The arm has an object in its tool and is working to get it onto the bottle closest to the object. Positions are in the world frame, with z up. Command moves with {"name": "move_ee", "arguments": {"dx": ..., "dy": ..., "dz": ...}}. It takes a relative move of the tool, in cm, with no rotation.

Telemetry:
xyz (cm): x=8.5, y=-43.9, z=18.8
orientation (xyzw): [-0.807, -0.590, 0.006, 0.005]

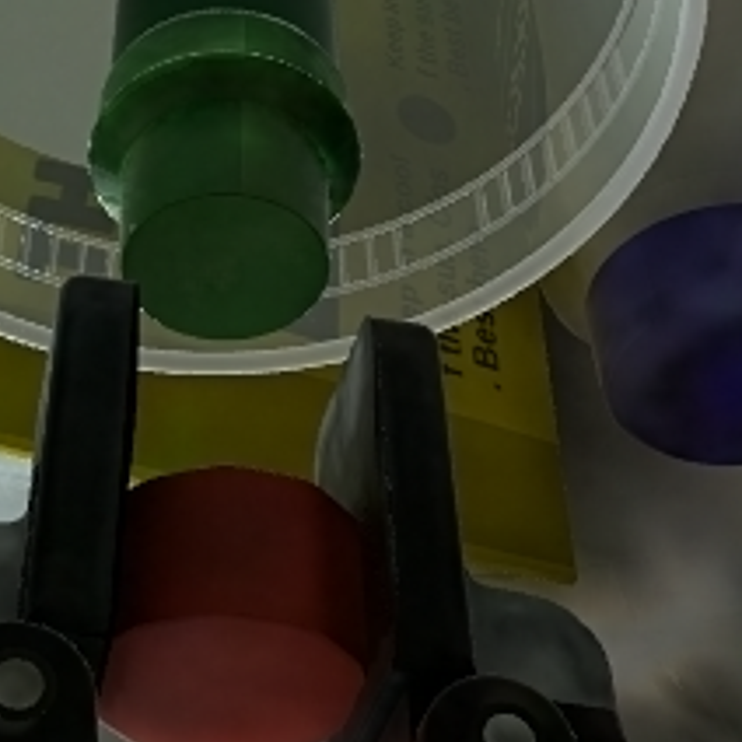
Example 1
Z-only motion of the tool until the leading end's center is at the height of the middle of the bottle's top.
{"name": "move_ee", "arguments": {"dx": 0.0, "dy": 0.0, "dz": -2.6}}

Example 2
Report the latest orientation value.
[-0.807, -0.590, 0.006, 0.005]

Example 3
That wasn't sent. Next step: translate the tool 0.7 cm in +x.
{"name": "move_ee", "arguments": {"dx": 0.7, "dy": 0.0, "dz": 0.0}}
